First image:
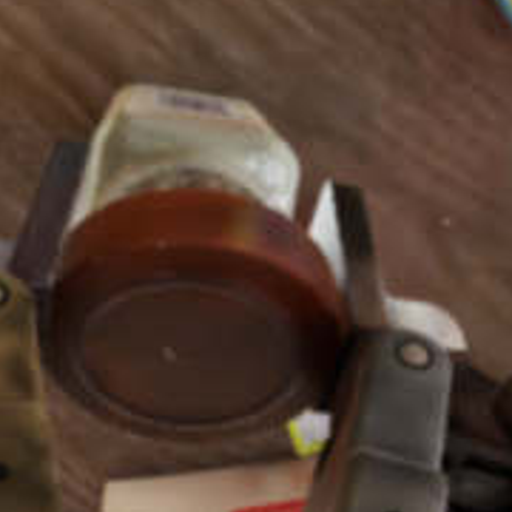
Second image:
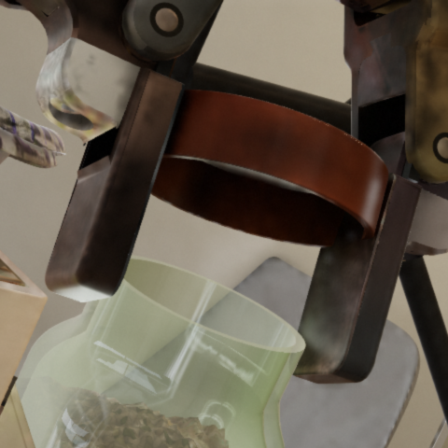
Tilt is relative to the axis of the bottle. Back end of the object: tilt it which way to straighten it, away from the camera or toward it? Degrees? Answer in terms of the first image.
Toward the camera, 23°

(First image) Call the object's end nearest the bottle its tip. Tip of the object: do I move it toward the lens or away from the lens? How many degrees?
Away from the lens, 23°

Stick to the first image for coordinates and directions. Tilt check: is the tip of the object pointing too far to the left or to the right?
right
